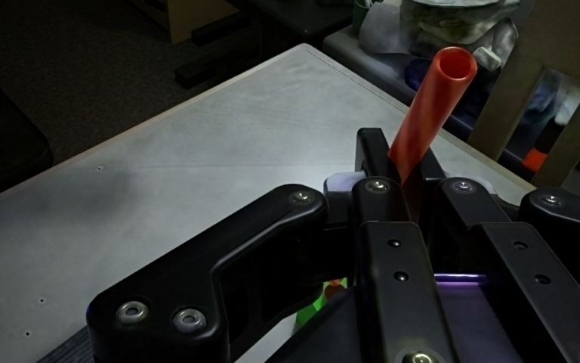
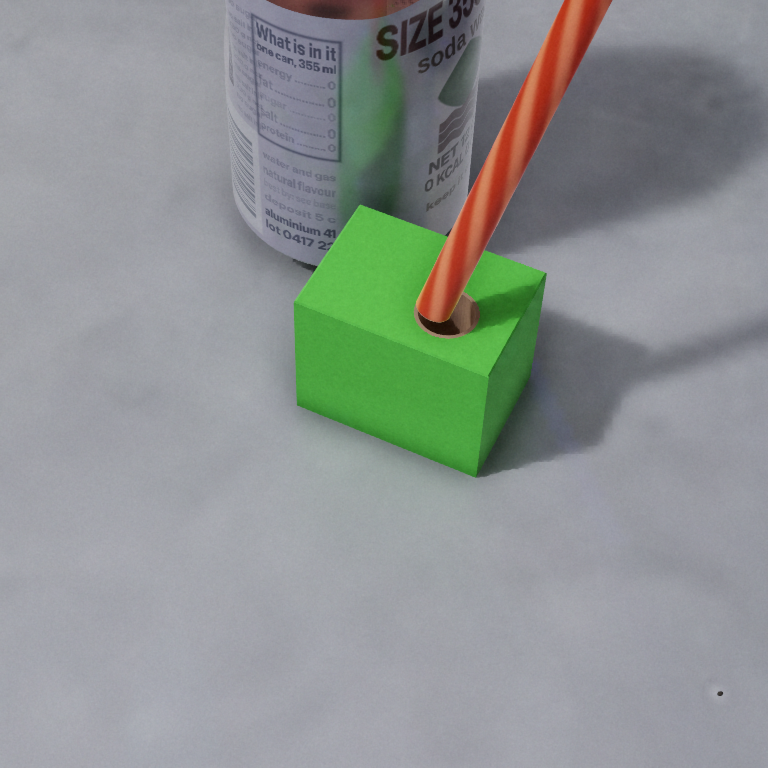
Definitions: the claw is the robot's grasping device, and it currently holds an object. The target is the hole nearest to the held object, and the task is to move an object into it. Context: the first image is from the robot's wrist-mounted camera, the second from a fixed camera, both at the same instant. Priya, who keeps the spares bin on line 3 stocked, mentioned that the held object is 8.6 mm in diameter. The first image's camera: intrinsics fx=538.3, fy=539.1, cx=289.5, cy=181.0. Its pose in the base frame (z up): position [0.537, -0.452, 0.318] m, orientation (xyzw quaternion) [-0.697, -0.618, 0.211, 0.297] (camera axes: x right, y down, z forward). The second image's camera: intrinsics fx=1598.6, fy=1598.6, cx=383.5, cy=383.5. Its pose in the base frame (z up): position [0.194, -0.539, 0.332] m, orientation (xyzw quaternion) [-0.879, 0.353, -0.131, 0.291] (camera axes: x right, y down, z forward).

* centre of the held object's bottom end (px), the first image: (334, 278)
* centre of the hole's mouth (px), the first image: (336, 293)
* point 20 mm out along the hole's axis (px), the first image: (340, 274)
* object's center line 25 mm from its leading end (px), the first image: (339, 270)
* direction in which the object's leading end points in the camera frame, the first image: [-0.03, 0.35, 0.94]
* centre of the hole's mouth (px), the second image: (446, 312)
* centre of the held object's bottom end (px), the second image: (432, 310)
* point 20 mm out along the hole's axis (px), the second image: (451, 256)
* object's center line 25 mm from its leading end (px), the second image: (473, 228)
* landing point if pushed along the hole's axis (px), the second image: (431, 327)
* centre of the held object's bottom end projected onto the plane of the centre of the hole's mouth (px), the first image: (332, 284)
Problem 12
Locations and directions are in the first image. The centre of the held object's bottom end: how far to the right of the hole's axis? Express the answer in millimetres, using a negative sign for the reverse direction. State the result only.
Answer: -3.0
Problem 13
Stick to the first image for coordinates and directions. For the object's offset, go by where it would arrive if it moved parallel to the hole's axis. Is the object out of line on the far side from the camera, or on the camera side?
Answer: On the far side from the camera, 5.1 mm.
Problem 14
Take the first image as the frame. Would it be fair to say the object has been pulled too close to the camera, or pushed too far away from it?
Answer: pushed
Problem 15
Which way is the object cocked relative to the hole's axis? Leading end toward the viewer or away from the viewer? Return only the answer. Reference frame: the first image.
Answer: away
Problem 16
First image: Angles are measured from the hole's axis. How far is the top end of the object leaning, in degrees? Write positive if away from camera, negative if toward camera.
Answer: -22°
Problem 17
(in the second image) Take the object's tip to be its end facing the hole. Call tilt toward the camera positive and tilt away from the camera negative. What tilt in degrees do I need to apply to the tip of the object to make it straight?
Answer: -13°
